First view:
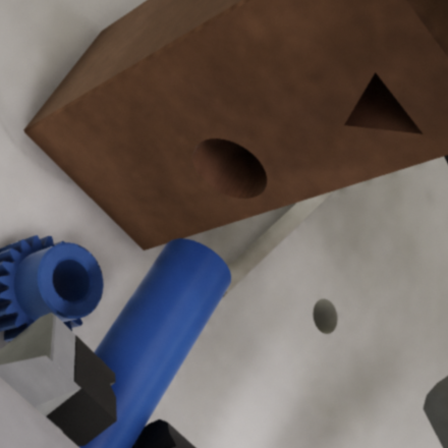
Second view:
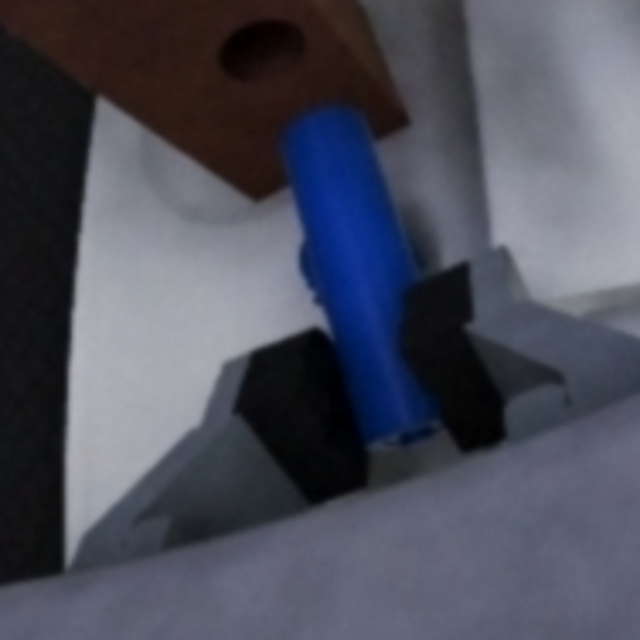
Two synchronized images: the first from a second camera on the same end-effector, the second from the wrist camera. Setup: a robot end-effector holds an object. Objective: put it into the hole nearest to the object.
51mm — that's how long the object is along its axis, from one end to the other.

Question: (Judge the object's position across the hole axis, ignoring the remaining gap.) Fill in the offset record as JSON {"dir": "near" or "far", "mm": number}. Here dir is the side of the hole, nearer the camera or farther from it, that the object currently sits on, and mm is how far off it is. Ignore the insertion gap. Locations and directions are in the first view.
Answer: {"dir": "far", "mm": 3.9}
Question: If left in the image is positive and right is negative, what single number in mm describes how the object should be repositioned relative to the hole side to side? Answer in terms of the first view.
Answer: +4.2 mm
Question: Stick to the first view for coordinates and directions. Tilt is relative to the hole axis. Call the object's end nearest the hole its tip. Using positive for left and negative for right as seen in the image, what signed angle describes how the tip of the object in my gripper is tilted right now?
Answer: -2°
